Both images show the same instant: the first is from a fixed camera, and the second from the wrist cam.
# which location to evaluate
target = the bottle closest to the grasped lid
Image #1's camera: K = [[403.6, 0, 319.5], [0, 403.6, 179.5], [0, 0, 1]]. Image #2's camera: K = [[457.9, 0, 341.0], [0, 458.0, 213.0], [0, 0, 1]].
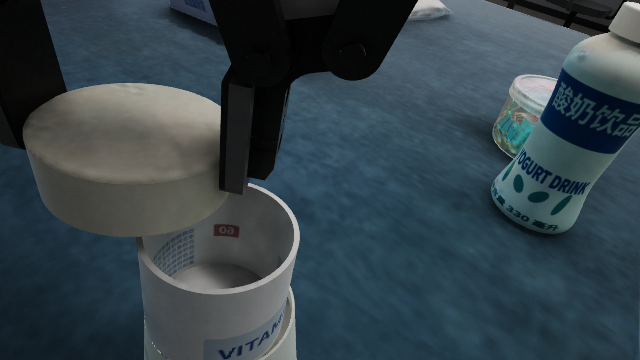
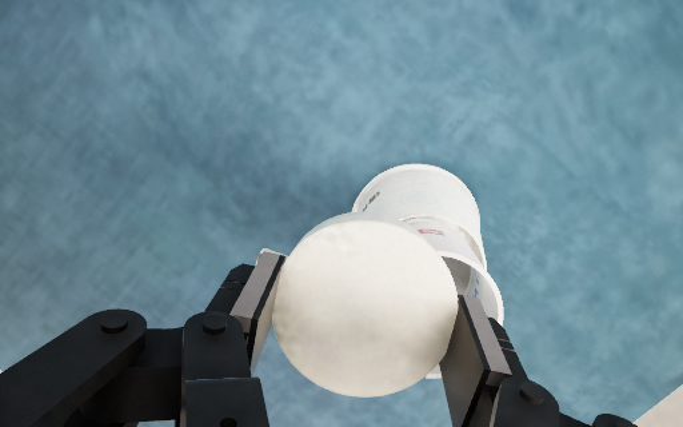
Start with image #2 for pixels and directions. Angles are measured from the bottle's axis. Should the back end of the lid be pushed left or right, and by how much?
Left, 1.9°
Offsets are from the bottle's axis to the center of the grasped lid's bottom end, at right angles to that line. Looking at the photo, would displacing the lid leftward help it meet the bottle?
No
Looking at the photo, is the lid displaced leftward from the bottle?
Yes
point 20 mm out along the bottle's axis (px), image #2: [442, 346]
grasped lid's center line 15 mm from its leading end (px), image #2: [364, 307]
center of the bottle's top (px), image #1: [221, 227]
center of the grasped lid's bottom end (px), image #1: [143, 177]
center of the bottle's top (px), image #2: [433, 316]
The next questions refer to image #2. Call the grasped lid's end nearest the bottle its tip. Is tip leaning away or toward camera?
away
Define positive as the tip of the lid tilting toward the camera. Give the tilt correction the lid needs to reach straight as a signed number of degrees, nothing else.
2.6
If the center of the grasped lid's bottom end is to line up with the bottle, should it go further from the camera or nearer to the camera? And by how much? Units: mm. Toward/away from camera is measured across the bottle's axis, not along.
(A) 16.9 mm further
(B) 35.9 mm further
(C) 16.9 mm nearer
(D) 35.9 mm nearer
A
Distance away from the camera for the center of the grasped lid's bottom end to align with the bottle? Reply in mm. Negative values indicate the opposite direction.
16.9
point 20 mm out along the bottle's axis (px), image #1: [224, 177]
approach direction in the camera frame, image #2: [0.05, -0.23, 0.97]
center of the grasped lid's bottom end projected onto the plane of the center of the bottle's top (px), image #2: [363, 281]
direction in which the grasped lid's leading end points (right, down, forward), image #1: [-0.20, 0.80, 0.56]
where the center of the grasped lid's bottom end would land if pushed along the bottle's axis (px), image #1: [145, 196]
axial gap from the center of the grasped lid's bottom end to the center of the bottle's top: 7.8 mm
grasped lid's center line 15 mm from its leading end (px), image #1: [141, 134]
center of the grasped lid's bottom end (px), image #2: [363, 290]
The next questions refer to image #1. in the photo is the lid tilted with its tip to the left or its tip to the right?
left
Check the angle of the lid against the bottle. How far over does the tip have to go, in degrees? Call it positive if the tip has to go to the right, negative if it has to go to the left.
+1.8°
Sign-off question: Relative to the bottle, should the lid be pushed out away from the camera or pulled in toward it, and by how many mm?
In toward the camera, 16.1 mm
